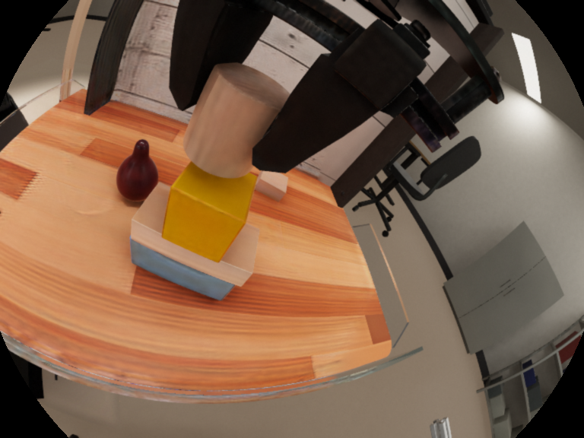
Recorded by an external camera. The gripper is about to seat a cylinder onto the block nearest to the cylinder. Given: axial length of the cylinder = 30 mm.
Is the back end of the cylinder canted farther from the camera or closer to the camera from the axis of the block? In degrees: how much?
Closer, 6°

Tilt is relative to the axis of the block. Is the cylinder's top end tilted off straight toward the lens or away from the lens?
Toward the lens, 6 degrees.

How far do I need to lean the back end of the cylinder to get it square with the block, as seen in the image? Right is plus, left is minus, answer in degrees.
-2°

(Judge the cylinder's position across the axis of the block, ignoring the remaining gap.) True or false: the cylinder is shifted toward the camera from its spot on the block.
False

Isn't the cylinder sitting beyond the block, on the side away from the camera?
Yes
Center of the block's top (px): (220, 180)
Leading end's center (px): (219, 150)
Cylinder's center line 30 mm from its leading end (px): (258, 82)
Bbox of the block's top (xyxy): [169, 147, 259, 223]
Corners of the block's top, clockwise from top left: (201, 147), (259, 176), (246, 223), (169, 186)
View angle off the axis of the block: 53°
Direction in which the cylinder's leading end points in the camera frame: [-0.57, 0.52, 0.63]
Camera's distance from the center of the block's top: 8.2 cm
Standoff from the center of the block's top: 7.0 mm
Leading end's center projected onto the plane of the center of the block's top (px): (212, 164)
